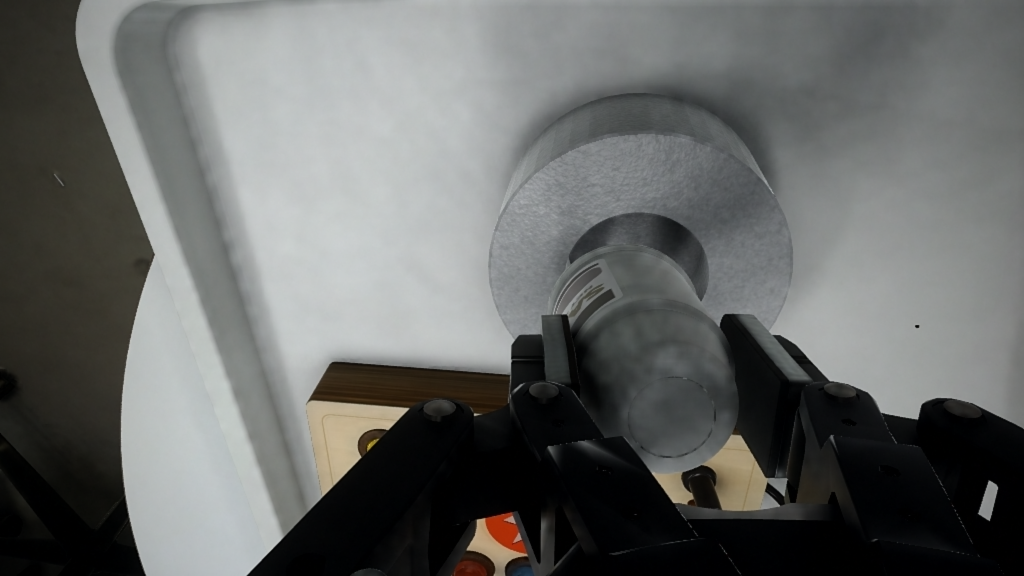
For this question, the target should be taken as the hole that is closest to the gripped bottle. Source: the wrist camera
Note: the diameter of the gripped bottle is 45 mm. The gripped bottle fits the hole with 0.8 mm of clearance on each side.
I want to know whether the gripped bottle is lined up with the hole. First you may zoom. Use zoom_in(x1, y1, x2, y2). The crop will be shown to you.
zoom_in(310, 66, 820, 576)
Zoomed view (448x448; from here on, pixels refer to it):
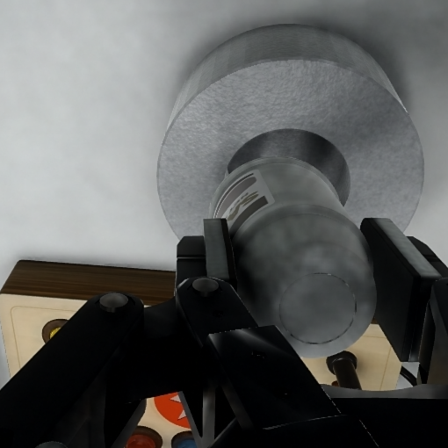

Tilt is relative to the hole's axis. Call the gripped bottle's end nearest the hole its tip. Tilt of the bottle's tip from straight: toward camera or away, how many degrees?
Away, 15°

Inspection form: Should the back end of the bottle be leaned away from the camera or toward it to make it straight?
The back end should be leaned 15° away from the camera.

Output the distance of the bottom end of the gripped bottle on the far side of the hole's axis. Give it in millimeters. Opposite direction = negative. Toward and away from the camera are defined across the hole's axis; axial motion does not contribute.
-1.6

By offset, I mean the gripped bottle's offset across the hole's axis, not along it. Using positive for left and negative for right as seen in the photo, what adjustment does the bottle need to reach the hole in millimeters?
-5.0 mm

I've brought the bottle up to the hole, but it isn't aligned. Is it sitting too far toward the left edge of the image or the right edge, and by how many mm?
The left edge, 5.0 mm

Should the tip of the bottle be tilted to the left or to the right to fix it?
The tip should be tilted to the right.
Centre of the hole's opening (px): (286,186)
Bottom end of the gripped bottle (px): (274,221)
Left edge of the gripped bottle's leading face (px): (207,227)
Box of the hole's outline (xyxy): [224, 128, 350, 238]
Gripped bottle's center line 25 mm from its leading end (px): (286,245)
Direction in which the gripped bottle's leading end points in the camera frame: [0.01, -0.24, 0.97]
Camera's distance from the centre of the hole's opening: 22.9 cm
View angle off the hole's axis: 29°
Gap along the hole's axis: 26.9 mm
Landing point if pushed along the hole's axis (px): (272,183)
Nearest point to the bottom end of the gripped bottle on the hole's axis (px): (289,224)
